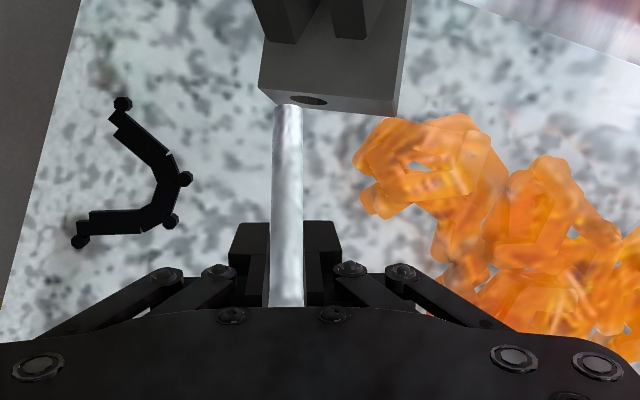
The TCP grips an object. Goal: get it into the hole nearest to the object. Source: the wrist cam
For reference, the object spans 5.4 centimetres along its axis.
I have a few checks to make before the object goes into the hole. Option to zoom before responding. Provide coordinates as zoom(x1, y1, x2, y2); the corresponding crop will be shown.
zoom(210, 60, 370, 220)
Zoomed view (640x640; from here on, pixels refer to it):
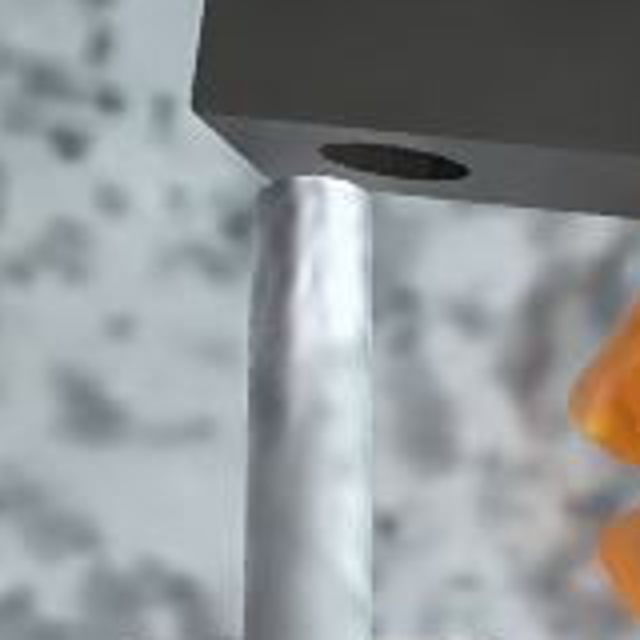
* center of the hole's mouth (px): [394, 162]
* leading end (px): [312, 203]
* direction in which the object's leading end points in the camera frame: [-0.01, -0.95, 0.30]
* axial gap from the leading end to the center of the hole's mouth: 3 mm
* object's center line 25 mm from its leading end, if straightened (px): [259, 575]
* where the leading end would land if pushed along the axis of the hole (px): [319, 152]

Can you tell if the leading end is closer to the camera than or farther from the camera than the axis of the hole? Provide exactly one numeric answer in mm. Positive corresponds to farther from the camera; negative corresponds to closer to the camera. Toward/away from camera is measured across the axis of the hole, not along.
0

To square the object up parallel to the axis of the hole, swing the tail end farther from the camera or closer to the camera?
farther

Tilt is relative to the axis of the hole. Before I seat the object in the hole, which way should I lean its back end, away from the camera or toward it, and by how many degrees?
Away from the camera, by 17 degrees.

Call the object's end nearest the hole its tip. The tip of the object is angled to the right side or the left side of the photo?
It is angled to the left side.
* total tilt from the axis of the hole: 18°
